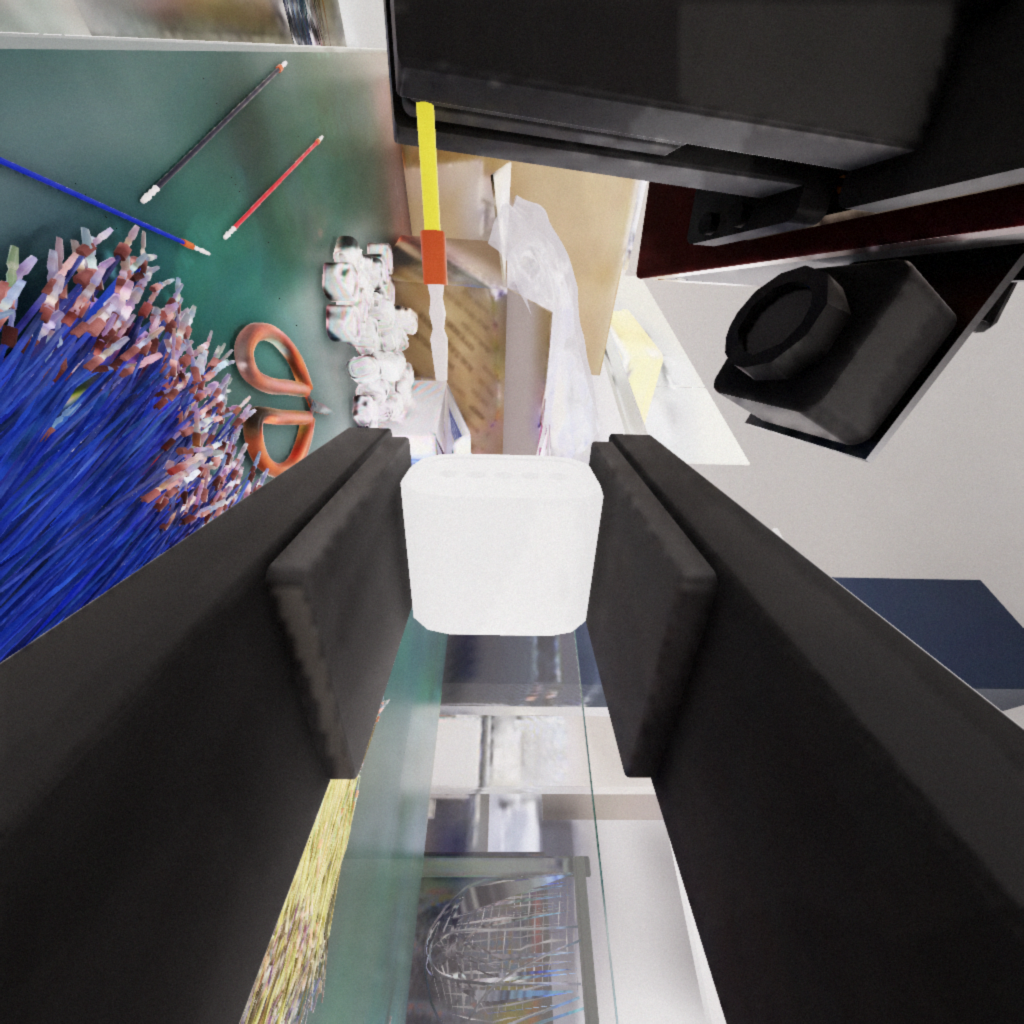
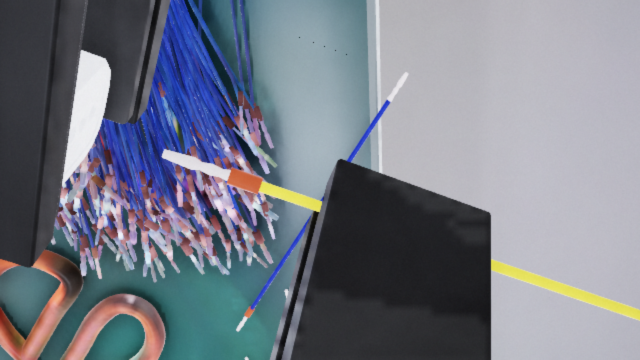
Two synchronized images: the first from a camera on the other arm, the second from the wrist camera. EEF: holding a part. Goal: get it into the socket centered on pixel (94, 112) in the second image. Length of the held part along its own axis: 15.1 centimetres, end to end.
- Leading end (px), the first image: (441, 380)
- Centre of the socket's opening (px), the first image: (448, 472)
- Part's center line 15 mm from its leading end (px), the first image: (434, 257)
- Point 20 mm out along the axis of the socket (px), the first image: (442, 323)
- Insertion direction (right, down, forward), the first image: [-0.03, 0.90, 0.44]
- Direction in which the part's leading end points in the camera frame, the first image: [-0.02, 0.90, 0.44]
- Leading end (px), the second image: (163, 153)
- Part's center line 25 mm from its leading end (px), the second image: (299, 199)
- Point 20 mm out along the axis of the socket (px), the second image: (208, 152)
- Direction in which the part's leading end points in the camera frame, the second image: [-0.94, -0.32, -0.10]
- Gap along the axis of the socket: 0.0126 m
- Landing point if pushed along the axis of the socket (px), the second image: (92, 128)
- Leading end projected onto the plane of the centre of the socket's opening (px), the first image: (445, 463)

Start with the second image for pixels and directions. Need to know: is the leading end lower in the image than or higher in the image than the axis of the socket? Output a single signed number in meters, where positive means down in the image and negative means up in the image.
+0.0026

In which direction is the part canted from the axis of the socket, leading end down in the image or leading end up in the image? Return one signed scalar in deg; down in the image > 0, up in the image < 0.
+1

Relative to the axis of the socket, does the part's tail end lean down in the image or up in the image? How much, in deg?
1° up

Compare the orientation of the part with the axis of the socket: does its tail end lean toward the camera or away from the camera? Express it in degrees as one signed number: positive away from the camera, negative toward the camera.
+1

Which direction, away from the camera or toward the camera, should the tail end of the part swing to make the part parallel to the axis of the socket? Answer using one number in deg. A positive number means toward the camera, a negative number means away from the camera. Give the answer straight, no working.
+1

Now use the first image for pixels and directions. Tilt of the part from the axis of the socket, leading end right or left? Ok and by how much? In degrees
1° right
